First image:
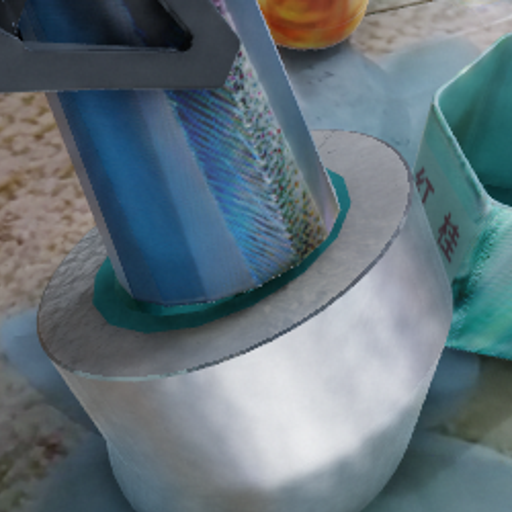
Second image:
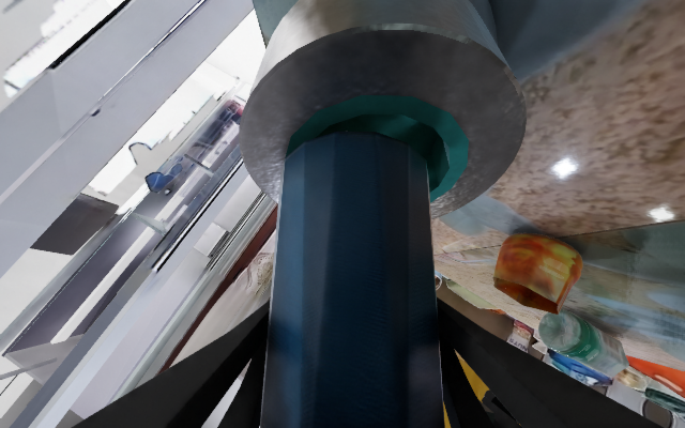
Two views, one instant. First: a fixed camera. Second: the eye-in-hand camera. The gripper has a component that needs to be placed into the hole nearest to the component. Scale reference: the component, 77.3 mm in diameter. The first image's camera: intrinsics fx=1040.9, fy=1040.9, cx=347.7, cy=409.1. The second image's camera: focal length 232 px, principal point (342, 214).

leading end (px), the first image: (228, 238)
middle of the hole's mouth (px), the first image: (218, 240)
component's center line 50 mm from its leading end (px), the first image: (172, 100)
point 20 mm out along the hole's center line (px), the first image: (194, 192)
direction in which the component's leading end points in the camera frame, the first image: [0.27, 0.74, 0.61]
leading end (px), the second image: (353, 182)
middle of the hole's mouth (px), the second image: (372, 175)
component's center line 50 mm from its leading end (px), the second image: (352, 274)
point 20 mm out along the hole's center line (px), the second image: (373, 206)
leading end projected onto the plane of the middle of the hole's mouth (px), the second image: (353, 176)
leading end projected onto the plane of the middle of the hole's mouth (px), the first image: (233, 248)
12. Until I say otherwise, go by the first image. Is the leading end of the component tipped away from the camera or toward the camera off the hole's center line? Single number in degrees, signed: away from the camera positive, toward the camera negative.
-1.0
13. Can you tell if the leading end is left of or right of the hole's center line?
right
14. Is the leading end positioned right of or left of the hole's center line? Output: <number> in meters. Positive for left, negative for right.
-0.0033
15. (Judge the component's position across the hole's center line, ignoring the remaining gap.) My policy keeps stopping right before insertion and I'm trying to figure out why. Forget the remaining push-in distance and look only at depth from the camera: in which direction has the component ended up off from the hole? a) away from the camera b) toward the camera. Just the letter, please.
b
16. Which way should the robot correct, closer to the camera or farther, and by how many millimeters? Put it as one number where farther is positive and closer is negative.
+10.0 mm
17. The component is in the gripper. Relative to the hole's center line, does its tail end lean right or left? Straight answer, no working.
right
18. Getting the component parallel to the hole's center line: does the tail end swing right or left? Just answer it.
left
